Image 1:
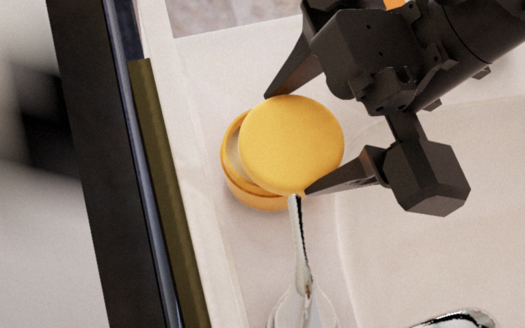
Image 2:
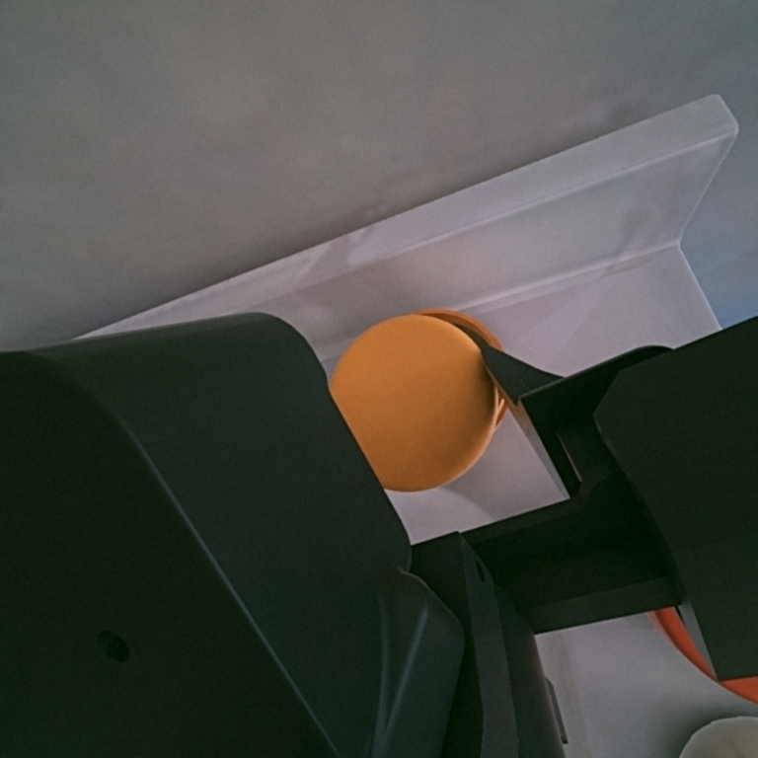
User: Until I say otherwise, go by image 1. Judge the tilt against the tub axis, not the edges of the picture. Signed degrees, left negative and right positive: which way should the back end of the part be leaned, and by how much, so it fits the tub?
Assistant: -5°

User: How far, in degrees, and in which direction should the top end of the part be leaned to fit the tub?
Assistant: 5° to the left

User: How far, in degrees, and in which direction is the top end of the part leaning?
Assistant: 5° to the right

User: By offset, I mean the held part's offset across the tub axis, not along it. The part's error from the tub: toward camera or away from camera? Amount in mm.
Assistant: Toward camera, 5.9 mm.

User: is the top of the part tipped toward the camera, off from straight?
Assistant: yes

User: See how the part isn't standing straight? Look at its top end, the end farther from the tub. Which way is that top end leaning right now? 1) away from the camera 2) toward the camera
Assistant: 2

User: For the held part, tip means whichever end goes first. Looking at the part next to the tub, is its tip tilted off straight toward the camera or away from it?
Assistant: Its tip is tilted off away from the camera.

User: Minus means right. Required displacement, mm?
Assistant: 13.8 mm

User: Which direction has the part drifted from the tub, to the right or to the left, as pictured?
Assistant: It has drifted to the right.
